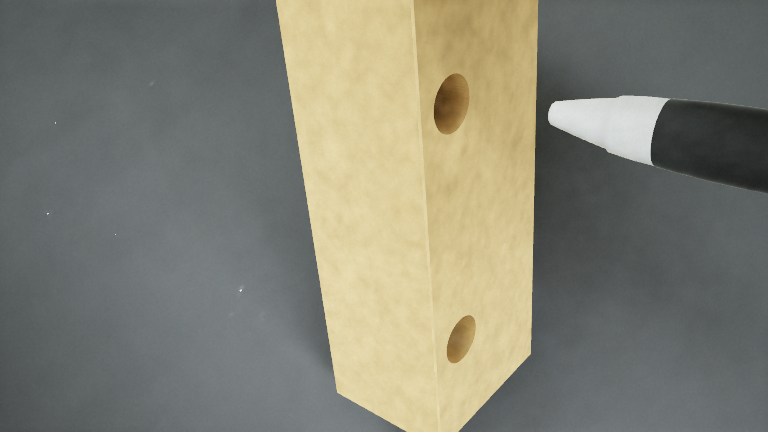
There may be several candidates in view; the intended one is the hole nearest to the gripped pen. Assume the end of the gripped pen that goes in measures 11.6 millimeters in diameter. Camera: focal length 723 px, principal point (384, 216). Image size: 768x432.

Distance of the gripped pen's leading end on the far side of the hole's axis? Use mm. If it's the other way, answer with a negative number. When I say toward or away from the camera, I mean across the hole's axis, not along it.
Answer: -8.9
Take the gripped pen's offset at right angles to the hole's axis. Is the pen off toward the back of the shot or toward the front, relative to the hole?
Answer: Toward the front
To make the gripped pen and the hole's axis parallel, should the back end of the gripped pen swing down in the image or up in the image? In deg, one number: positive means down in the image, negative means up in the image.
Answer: 1
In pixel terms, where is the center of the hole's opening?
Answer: (452, 104)
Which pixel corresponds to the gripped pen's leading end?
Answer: (552, 112)
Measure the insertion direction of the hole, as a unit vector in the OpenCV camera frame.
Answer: [-0.76, -0.26, 0.59]
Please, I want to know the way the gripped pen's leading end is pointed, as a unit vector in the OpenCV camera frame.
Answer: [-0.78, -0.25, 0.58]
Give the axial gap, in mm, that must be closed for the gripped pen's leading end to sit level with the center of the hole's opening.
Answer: 26.0 mm
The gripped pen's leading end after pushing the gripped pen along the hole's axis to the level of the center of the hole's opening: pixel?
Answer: (429, 88)
